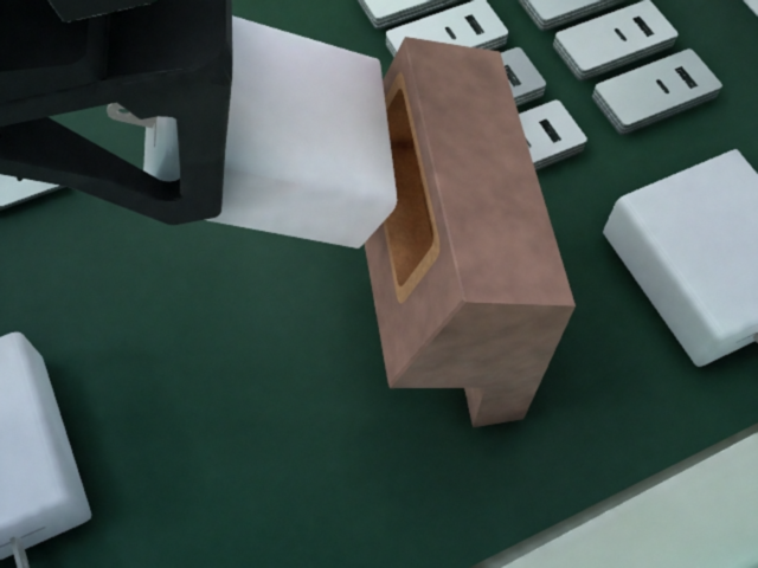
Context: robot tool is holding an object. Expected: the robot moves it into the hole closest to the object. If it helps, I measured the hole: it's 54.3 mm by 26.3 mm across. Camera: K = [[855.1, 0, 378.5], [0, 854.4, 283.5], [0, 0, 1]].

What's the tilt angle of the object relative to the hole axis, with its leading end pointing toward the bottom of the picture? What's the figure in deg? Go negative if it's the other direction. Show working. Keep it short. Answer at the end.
Leading end at (368, 152)
30 mm back along its center line: (272, 129)
If it were straight, that would be at (268, 142)
The difference has a component of 13.1 px toward the top of the picture
At about 3.64 px/mm, that's 13.1 / 3.64 = 3.6 mm
Its rear end leans asin(3.6 / 30) = 7° that way, so its leading end points toward the bottom of the picture
So: +7

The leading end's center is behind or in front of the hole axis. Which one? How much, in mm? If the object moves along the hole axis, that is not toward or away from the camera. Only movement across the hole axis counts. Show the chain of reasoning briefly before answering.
Leading end at (368, 152), hole at (400, 186)
Gap along the axis ≈ 7.4 mm
Pushed straight in, it lands at (391, 155)
Its miss has a component of 11.5 px away from the viewer
Scale that way ≈ 1.3 px/mm
Offset = 11.5 / 1.3 = 8.8 mm
So: behind, 8.8 mm

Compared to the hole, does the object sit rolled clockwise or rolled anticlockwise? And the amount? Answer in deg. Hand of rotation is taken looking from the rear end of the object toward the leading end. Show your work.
Across its leading end, its midline runs from (360, 82) to (376, 230)
Matched to the hole, that would run from (359, 84) to (377, 228)
So it's rolled about 2° clockwise
So: clockwise, 2°

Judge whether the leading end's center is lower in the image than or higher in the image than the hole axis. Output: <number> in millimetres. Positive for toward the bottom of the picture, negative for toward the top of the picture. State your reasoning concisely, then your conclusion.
Leading end at (368, 152), hole at (400, 186)
Gap along the axis ≈ 7.4 mm
Pushed straight in, it lands at (391, 155)
Its miss has a component of 30.3 px toward the top of the picture
Scale that way ≈ 3.46 px/mm
Offset = 30.3 / 3.46 = 8.8 mm
So: -8.8

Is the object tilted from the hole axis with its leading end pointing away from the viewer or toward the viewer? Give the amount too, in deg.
away, 4°
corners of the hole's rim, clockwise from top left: (401, 83), (435, 241), (399, 290), (370, 140)
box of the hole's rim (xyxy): [370, 83, 435, 290]
